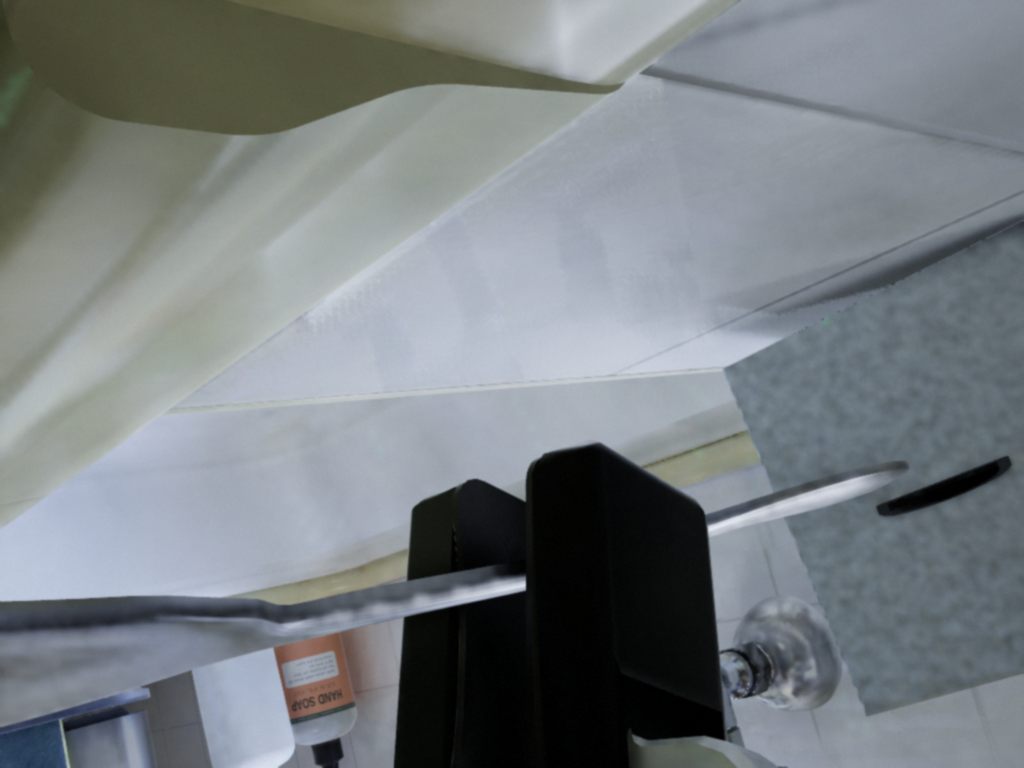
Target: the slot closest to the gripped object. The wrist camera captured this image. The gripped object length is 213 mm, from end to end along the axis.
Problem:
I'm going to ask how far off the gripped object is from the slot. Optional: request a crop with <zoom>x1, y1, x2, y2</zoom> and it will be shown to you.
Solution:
<zoom>584, 210, 1024, 650</zoom>
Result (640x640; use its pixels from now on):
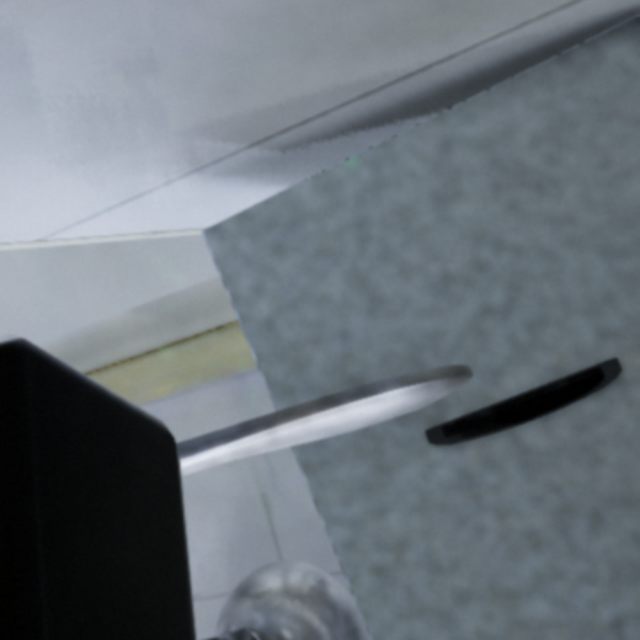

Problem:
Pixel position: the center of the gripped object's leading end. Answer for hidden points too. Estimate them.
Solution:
(417, 402)

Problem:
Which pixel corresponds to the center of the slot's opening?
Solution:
(523, 408)

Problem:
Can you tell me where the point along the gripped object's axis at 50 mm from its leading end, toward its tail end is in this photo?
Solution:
(237, 430)

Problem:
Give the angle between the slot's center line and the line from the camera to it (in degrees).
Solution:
15°

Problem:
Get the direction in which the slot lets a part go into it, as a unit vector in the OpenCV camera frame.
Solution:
[0.58, 0.01, 0.81]

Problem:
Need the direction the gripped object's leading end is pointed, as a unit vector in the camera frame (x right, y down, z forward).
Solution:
[0.59, 0.02, 0.81]

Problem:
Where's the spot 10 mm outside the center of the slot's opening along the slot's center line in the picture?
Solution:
(502, 413)

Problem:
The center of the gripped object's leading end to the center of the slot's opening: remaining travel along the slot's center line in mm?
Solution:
Hard to tell from nearly end-on: probably 21 to 44 mm. A side view would help.

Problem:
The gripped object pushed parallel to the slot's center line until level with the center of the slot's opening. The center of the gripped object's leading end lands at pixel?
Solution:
(494, 385)

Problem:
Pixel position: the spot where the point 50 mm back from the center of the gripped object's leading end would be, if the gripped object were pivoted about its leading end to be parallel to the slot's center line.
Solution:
(242, 438)

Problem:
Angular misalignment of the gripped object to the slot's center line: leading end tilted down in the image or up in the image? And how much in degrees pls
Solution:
Down, 1°

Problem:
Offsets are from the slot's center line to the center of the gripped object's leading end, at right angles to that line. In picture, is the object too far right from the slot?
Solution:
No

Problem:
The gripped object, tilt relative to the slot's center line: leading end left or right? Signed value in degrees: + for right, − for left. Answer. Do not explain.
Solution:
1

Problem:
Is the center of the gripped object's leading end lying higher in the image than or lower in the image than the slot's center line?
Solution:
Higher

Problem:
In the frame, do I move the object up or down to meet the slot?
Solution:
down

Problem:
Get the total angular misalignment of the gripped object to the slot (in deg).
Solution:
1°
